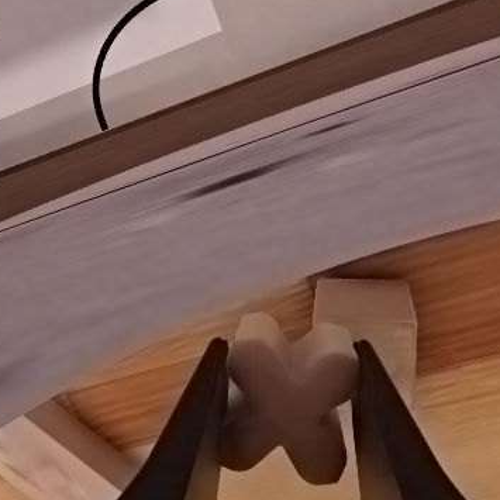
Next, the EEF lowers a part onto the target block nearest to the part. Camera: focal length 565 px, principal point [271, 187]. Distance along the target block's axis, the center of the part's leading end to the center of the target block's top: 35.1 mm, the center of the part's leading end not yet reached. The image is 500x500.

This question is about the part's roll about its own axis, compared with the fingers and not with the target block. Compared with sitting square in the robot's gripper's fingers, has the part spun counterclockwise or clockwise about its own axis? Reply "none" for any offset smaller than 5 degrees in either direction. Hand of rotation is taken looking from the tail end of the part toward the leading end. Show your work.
Across its leading end, its midline runs from [232, 362] to [343, 381]
Square in the fingers, that would run from [231, 370] to [343, 373]
So it's rolled about 8° clockwise
Final answer: clockwise

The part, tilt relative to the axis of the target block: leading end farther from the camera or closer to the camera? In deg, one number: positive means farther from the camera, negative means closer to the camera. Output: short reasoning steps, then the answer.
If it were straight, the part would be seen about 33° from end-on
It's seen about 17° from end-on
Its tail end leans 33 - 17 = 16° closer to the camera, so its leading end points farther from the camera
Final answer: 16

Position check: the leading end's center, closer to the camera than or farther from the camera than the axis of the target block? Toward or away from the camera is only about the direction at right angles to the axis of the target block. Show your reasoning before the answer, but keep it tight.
Leading end at [287, 371], target block at [364, 367]
Gap along the axis ≈ 35.1 mm
Pushed straight on, it lands at [299, 303]
Its miss has a component of 58.3 px closer to the camera
Scale that way ≈ 3.1 px/mm
Offset = 58.3 / 3.1 = 18.8 mm
Final answer: closer

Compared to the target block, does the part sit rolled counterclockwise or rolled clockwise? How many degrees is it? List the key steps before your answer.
Across its leading end, its midline runs from [232, 362] to [343, 381]
Matched to the target block, that would run from [231, 371] to [343, 372]
So it's rolled about 9° clockwise
Final answer: 9 degrees clockwise

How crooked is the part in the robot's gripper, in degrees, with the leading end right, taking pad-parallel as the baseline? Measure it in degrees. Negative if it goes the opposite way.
1

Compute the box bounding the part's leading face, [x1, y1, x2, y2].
[223, 308, 351, 436]

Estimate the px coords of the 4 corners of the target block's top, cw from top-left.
[312, 318], [418, 321], [414, 415], [313, 410]

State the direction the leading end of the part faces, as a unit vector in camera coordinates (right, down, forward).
[0.04, 0.01, 1.00]

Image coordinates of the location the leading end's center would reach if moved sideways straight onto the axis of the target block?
[368, 450]

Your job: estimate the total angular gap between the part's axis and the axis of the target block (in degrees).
16
